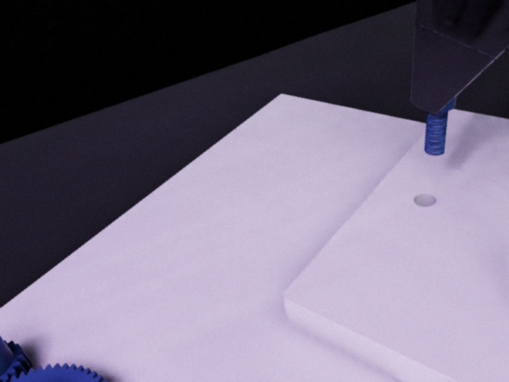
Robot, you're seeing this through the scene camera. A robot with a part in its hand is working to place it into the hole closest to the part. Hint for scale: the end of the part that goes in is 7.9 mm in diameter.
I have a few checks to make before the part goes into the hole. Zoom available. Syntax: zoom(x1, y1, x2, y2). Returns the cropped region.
zoom(360, 100, 490, 230)
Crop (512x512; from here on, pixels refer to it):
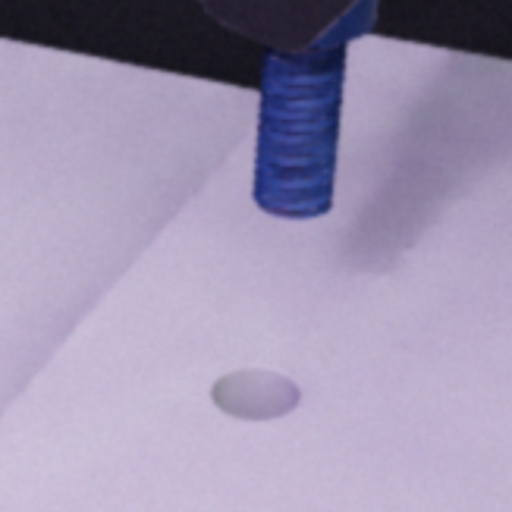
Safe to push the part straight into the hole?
Not yet. Swing the part's rear end 2° left and 6° closer to the camera, pivoting on its leading end. Shift the part 2.8 mm left and 7.1 mm closer to the camera. Then guide it straight in.
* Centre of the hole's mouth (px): (255, 392)
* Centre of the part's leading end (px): (291, 201)
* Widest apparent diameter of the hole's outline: 86 px
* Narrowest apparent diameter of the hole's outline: 51 px
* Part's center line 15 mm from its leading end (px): (303, 68)
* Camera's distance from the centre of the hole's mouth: 23.4 cm
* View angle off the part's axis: 62°
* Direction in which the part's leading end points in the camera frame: [0.10, 0.84, 0.53]
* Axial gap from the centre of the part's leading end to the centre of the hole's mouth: 19.8 mm
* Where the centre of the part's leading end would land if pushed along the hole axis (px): (284, 353)
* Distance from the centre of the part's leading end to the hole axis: 7.6 mm
